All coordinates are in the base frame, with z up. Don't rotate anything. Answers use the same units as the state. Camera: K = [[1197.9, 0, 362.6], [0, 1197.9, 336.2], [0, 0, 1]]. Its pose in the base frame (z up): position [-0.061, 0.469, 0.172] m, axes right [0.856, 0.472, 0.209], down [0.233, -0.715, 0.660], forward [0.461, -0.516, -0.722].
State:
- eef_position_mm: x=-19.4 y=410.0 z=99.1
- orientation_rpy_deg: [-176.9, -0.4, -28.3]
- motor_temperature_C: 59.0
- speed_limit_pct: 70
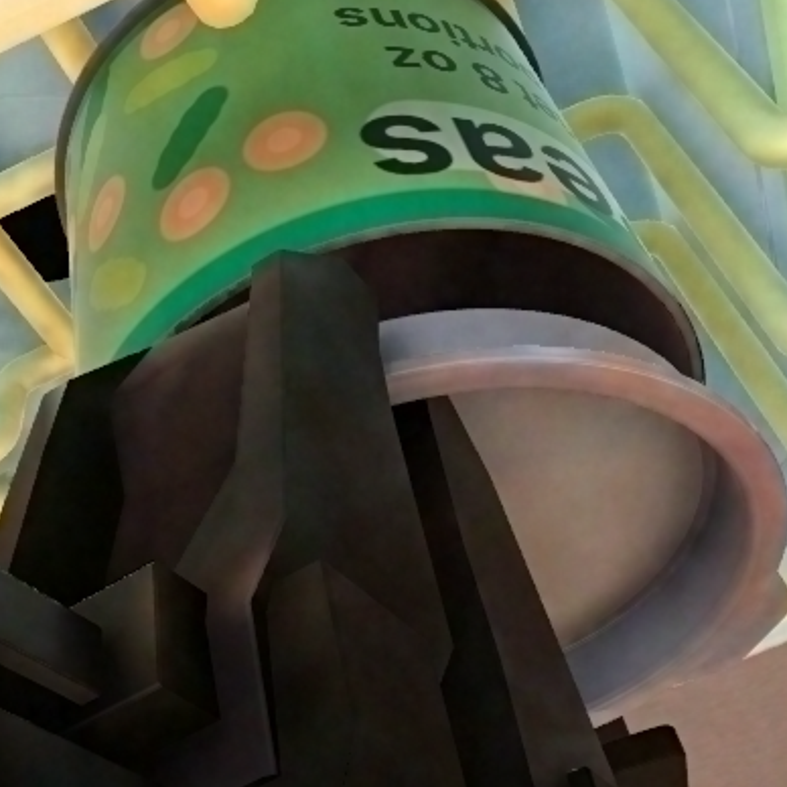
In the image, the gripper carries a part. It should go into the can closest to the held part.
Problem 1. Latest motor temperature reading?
59.0 C
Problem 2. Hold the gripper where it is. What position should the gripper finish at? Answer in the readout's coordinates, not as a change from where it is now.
x=-19.4 y=410.0 z=99.1
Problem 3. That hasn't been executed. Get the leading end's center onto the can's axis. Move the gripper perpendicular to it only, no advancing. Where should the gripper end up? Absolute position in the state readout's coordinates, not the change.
x=-23.0 y=412.3 z=99.1
